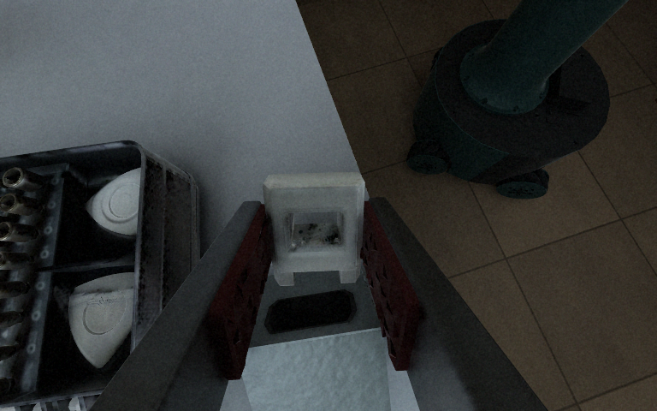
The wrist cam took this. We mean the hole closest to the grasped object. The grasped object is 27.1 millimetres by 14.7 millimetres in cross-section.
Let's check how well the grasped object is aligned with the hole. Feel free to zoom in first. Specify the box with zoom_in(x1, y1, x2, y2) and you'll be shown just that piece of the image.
zoom_in(170, 140, 430, 400)
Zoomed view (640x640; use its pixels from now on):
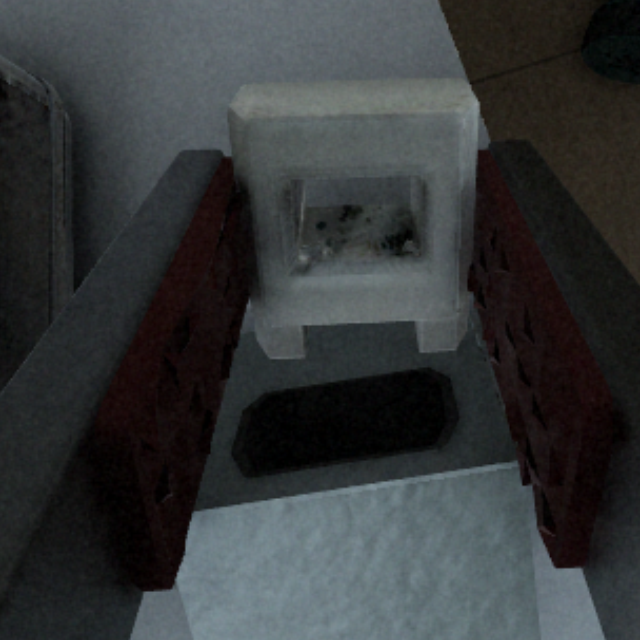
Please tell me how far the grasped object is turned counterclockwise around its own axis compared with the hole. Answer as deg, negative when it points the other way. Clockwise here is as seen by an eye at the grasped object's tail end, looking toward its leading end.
-1
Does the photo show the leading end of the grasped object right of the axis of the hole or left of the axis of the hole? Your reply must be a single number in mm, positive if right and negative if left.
+4.2
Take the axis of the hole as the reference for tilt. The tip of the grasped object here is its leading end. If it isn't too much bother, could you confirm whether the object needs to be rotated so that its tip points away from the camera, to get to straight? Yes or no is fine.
No
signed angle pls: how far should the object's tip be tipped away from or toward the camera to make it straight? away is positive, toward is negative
-9°
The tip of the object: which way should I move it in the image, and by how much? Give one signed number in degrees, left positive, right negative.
-6°
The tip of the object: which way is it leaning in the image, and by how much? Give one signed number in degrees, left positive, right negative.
6°
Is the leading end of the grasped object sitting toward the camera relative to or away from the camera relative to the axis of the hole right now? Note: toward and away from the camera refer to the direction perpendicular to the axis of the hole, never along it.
toward
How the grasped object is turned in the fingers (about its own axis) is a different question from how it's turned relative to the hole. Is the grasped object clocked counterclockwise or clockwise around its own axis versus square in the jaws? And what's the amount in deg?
0°
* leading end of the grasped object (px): [362, 334]
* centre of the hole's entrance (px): [346, 417]
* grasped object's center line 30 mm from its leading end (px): [353, 119]
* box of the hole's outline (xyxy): [242, 372, 449, 471]
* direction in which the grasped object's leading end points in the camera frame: [0.02, 0.92, 0.39]
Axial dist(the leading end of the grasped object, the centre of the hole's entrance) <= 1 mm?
no
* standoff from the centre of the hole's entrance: 13.4 mm
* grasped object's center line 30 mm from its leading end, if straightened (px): [325, 113]
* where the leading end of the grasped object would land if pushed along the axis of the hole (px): [377, 420]
